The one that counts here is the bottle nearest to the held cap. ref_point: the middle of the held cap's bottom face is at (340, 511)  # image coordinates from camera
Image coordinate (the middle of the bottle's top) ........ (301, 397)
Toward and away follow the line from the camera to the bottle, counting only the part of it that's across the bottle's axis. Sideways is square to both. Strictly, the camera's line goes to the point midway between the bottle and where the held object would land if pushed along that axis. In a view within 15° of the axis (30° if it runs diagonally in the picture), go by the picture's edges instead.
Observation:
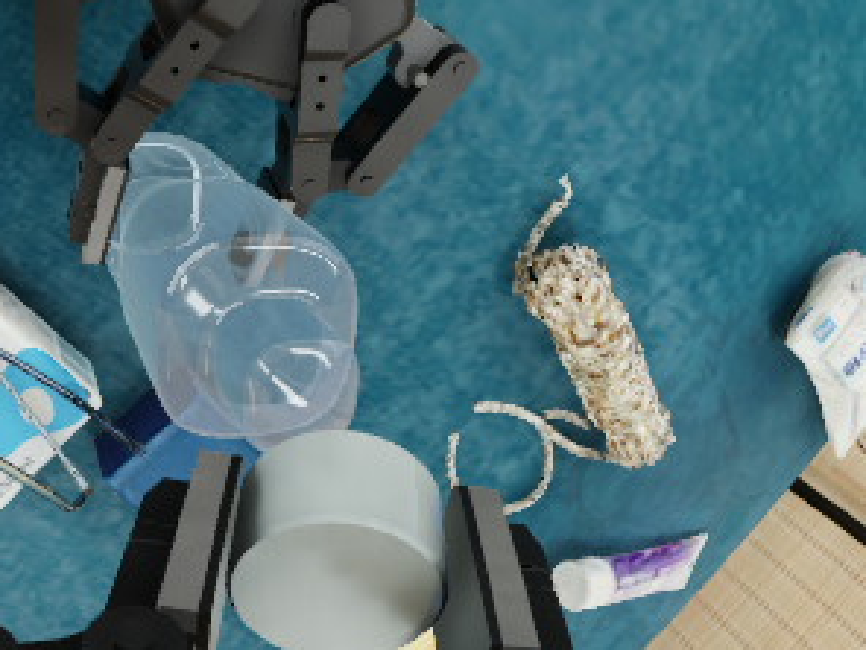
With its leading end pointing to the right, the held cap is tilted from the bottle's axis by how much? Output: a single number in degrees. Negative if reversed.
+25
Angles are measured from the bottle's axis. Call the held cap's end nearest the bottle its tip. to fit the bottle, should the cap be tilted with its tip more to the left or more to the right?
left
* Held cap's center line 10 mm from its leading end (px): (337, 557)
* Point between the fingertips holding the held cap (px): (340, 538)
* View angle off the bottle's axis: 34 deg
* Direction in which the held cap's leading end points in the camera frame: [0.02, -0.67, 0.75]
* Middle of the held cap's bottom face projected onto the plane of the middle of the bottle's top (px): (268, 406)
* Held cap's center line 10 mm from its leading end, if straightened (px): (364, 547)
